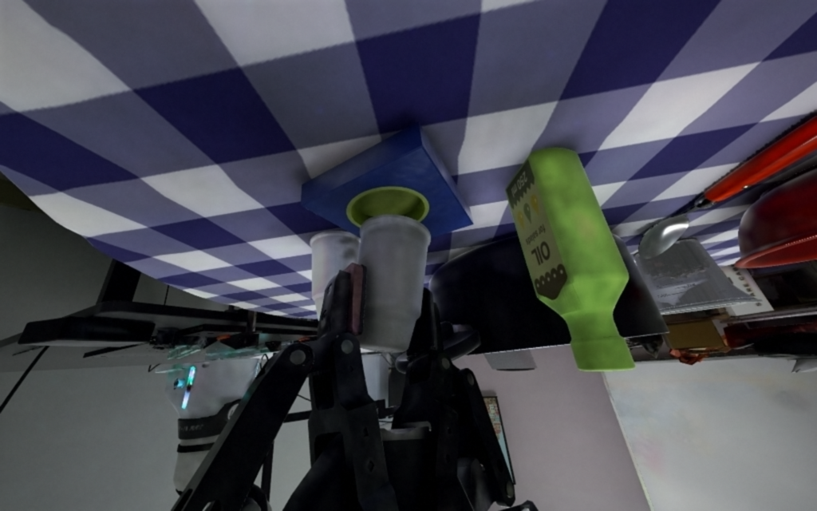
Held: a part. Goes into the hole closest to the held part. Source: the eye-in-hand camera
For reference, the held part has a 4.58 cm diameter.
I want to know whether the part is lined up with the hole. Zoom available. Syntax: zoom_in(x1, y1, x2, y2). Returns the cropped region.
zoom_in(220, 150, 490, 420)
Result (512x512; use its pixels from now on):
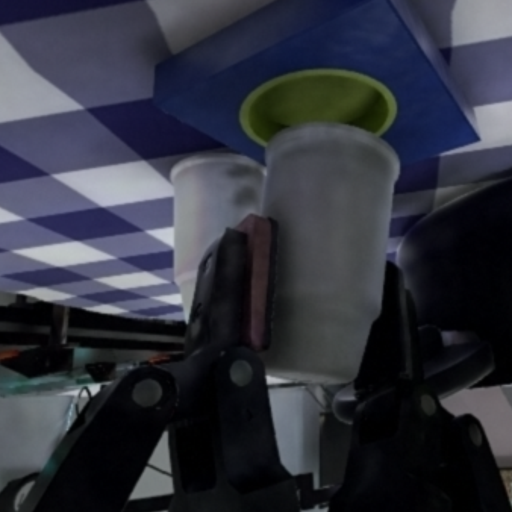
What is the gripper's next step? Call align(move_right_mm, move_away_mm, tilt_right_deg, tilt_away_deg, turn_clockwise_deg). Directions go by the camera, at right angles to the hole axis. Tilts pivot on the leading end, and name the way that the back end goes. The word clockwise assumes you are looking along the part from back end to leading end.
align(-3.1, -5.5, 11, 5, 0)
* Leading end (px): (332, 162)
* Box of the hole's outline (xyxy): [248, 75, 388, 152]
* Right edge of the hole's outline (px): (388, 112)
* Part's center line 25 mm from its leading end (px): (324, 228)
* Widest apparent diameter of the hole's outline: 140 px
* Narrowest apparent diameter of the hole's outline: 77 px
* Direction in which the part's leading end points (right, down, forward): [0.09, -0.88, 0.46]
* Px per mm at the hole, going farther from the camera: 1.6
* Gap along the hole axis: 14.2 mm
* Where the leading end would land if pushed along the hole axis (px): (329, 126)
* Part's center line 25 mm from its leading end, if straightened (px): (339, 231)
